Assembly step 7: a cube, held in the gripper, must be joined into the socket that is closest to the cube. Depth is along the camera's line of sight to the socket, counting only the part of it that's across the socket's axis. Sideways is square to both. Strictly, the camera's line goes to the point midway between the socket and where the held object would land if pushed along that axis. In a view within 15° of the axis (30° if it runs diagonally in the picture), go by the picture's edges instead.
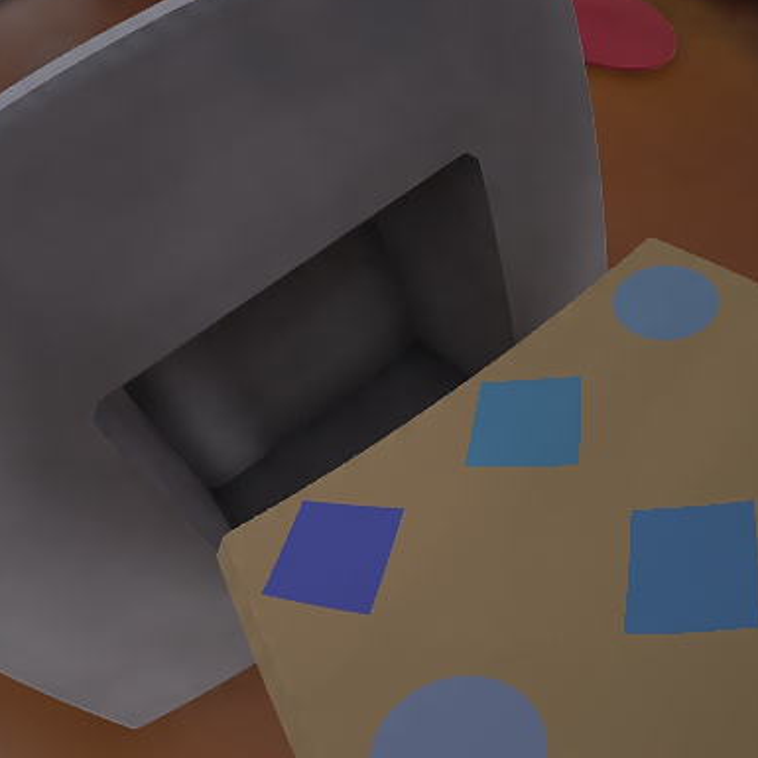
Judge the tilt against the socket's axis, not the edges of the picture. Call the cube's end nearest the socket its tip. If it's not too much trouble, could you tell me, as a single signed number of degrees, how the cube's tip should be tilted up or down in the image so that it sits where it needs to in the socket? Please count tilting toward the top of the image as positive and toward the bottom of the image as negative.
-5°
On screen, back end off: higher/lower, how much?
Lower, 5°
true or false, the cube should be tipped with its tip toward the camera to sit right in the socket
true
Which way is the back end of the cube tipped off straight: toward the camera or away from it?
The back end is tipped toward the camera.
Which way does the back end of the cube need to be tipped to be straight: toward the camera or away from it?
The back end needs to be tipped away from the camera.
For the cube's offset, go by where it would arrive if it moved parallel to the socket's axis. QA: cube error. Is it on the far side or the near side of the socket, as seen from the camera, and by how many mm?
Far side, 6.4 mm
